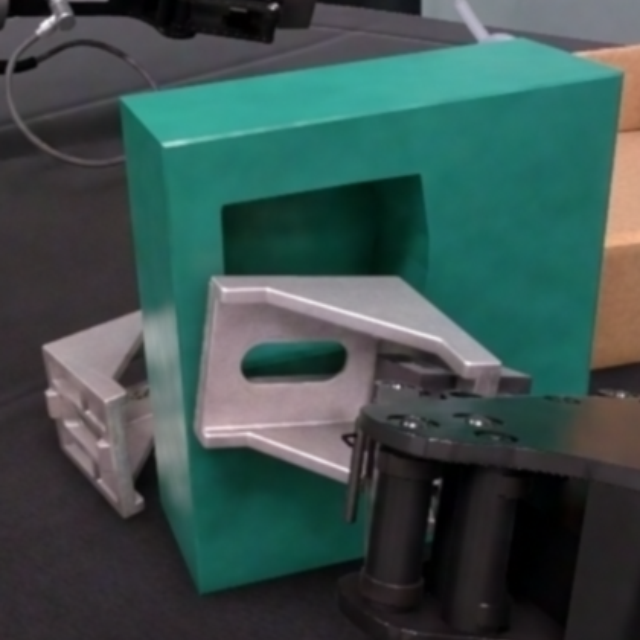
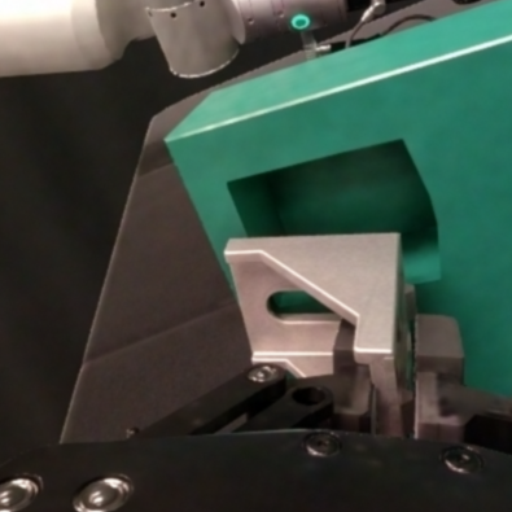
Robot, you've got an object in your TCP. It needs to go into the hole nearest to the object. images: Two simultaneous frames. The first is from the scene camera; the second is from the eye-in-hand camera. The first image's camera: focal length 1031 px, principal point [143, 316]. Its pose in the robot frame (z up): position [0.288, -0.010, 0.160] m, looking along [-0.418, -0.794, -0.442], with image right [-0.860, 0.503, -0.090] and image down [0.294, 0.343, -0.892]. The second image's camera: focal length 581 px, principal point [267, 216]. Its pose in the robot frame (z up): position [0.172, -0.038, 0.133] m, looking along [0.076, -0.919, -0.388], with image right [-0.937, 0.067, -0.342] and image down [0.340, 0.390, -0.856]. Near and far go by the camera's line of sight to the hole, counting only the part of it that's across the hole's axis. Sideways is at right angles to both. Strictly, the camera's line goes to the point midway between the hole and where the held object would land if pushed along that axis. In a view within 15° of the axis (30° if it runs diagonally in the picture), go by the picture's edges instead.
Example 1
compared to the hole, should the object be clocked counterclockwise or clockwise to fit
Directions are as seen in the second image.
counterclockwise
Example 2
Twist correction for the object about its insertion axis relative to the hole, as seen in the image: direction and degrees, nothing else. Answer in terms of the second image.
counterclockwise 9°
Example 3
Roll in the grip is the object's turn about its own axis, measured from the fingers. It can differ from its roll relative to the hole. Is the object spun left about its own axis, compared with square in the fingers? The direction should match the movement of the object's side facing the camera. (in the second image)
yes
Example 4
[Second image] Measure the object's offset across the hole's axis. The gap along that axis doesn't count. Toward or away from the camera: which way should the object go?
Toward the camera
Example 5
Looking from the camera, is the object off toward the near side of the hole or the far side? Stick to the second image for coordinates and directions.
Far side
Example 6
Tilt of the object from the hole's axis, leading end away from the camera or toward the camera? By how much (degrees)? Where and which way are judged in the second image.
0°
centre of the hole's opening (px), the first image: [328, 273]
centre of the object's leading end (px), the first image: [294, 348]
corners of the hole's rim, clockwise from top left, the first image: [219, 205], [431, 169], [426, 333], [230, 372]
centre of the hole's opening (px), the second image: [338, 230]
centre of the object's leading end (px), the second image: [325, 291]
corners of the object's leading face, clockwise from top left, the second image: [251, 279], [399, 274], [402, 302], [257, 305]
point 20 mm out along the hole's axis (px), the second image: [326, 280]
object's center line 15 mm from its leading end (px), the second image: [316, 331]
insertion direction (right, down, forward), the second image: [0.22, -0.47, 0.85]
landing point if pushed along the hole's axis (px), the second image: [325, 289]
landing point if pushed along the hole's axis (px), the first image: [293, 347]
